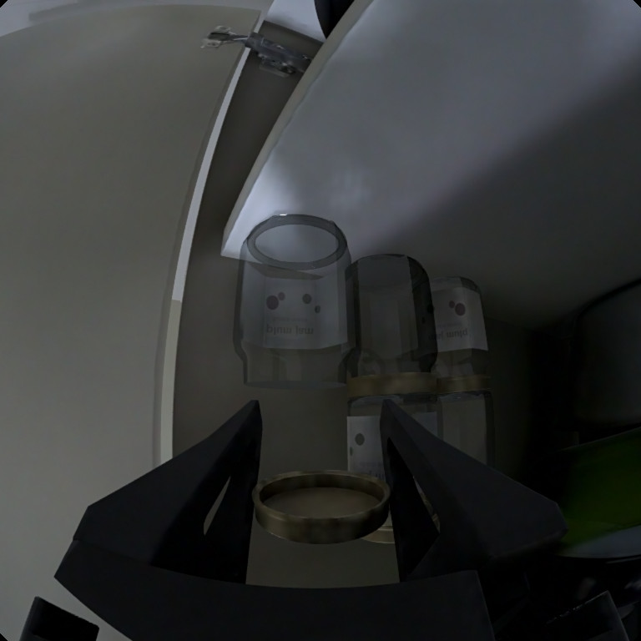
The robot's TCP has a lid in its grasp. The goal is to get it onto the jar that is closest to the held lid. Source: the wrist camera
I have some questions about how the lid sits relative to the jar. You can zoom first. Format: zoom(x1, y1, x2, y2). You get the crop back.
zoom(220, 250, 570, 600)
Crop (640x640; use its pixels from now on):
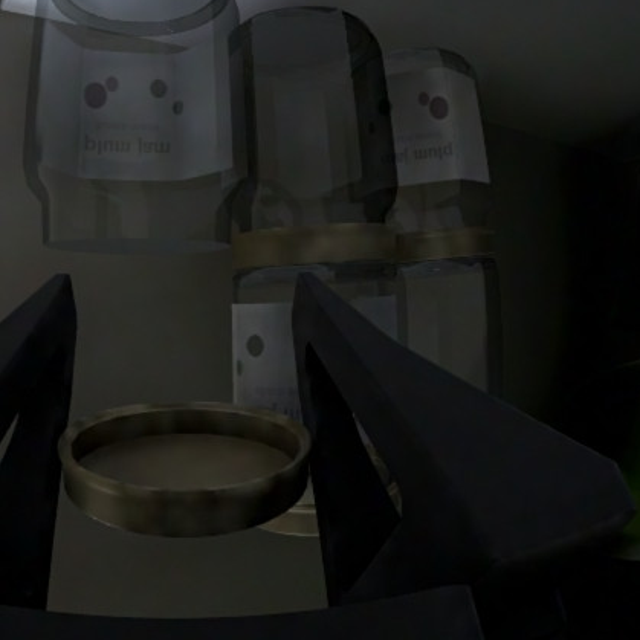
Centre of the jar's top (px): (136, 248)
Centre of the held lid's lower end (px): (185, 437)
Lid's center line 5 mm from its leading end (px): (185, 460)
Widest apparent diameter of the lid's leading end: 256 px
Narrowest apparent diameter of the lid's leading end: 91 px
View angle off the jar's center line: 85°
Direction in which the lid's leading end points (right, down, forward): [-0.01, -0.98, 0.18]

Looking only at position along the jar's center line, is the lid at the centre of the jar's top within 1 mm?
No
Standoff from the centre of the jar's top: 38.2 mm
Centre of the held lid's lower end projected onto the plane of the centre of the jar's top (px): (183, 241)

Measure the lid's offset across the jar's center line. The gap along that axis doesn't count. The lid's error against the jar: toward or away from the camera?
Toward

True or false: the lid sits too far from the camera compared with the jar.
False

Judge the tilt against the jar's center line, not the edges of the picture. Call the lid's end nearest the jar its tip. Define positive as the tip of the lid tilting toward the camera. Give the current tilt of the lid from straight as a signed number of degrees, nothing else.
7

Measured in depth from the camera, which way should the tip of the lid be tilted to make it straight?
Away from the camera
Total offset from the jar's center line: 18.2 mm
